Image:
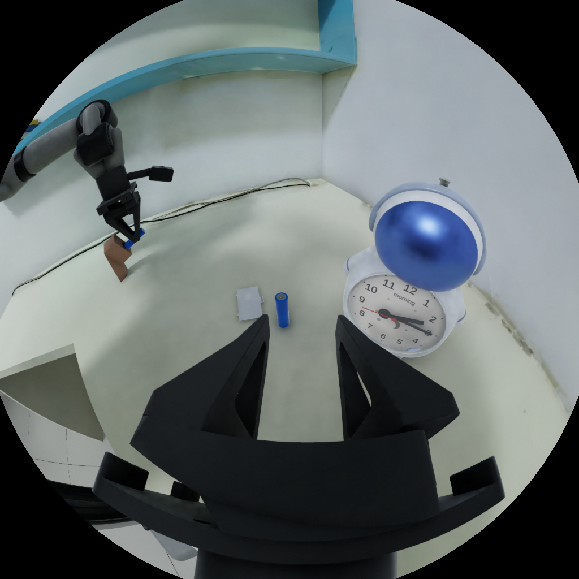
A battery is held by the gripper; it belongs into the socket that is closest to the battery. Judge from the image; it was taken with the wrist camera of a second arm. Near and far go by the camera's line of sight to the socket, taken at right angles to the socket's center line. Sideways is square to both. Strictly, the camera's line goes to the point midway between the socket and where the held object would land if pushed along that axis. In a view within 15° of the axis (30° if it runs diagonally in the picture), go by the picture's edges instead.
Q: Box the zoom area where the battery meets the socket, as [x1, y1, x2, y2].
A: [80, 190, 180, 290]
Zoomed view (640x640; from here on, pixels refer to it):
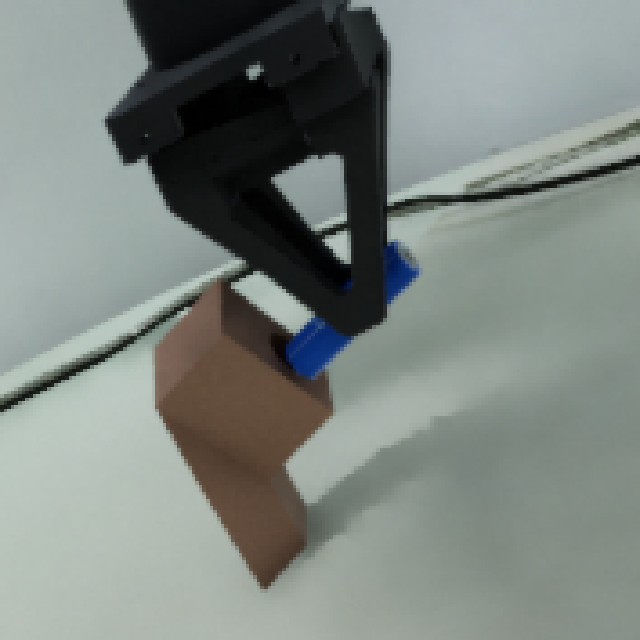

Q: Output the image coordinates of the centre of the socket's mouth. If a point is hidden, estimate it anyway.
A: (285, 352)

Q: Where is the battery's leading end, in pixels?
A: (298, 363)

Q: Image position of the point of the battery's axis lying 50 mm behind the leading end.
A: (409, 254)

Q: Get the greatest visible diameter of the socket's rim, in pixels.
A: 46 px

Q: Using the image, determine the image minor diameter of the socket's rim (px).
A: 19 px

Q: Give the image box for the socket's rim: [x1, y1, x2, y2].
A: [269, 333, 301, 371]

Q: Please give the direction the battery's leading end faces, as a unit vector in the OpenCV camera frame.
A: [-0.79, 0.60, -0.09]

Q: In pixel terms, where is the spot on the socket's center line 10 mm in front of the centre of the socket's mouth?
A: (306, 330)

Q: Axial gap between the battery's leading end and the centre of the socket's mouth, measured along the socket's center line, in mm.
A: 1.6 mm

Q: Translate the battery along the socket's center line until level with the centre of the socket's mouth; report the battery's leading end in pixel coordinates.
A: (295, 366)
